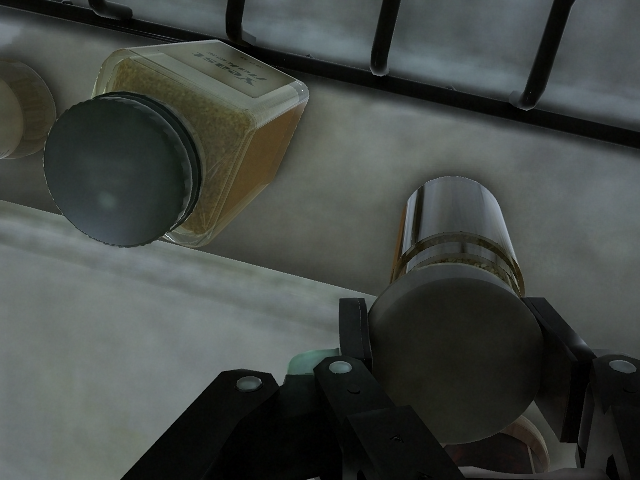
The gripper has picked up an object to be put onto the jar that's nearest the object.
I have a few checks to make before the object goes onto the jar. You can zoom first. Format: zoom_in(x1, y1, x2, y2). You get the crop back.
zoom_in(260, 130, 610, 480)
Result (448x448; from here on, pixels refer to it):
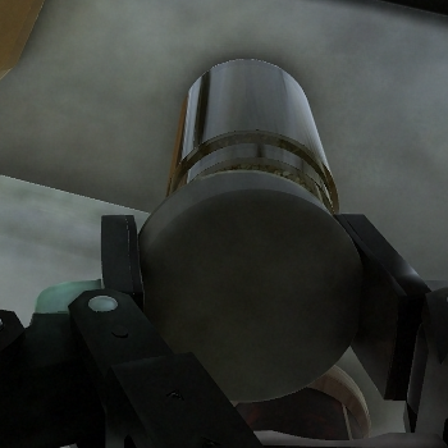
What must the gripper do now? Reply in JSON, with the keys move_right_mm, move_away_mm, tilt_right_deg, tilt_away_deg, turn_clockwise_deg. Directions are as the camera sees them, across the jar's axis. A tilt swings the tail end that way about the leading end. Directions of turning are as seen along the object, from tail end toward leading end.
{"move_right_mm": 3.6, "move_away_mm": 3.3, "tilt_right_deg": -11, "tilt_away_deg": 6, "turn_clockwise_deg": 0}
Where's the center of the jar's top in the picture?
(251, 233)
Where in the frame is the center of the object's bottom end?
(236, 272)
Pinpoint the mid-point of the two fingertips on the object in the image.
(226, 252)
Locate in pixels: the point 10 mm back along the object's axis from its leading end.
(246, 293)
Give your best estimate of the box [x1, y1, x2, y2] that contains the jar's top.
[169, 156, 337, 304]
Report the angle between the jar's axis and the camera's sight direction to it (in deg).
27°
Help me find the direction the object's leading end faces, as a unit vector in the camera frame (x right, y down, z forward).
[0.01, -0.23, 0.97]
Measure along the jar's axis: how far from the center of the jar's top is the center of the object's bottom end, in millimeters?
24.4 mm
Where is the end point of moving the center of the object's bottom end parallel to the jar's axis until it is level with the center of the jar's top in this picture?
(235, 221)
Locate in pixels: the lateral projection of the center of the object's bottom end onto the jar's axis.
(255, 286)
